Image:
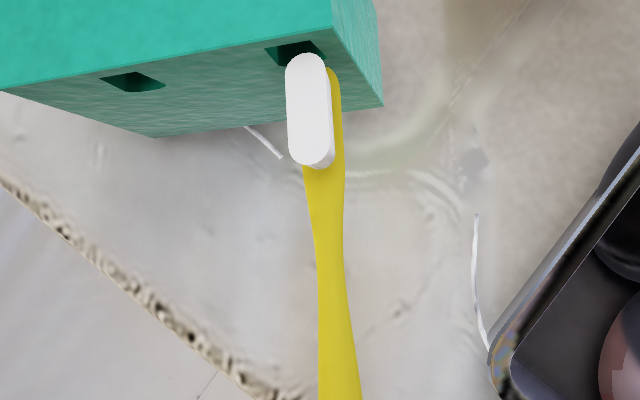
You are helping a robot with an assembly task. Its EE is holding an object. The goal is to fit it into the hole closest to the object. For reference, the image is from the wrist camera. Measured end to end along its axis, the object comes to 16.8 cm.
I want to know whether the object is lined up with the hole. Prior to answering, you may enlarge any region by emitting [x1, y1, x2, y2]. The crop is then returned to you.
[170, 0, 400, 230]
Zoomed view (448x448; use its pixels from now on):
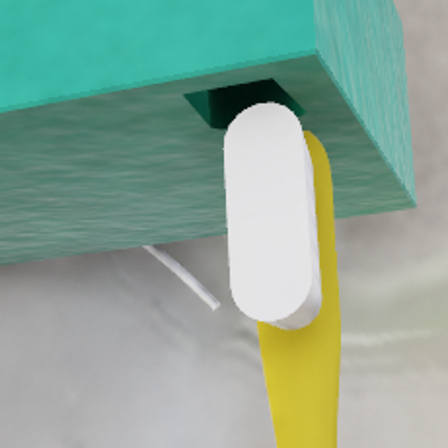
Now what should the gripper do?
Swing the object's back end 7° away from the camera, pivoting on its leading end. Shift the object 3.9 mm left and 1.6 mm away from the camera. Then slide it straight in.
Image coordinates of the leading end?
(275, 120)
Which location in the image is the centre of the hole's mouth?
(246, 107)
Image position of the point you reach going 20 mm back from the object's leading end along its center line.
(284, 259)
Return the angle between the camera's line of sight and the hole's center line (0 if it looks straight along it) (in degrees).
69
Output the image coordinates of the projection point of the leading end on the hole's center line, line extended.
(247, 126)
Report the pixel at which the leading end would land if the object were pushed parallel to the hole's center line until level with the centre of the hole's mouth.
(274, 101)
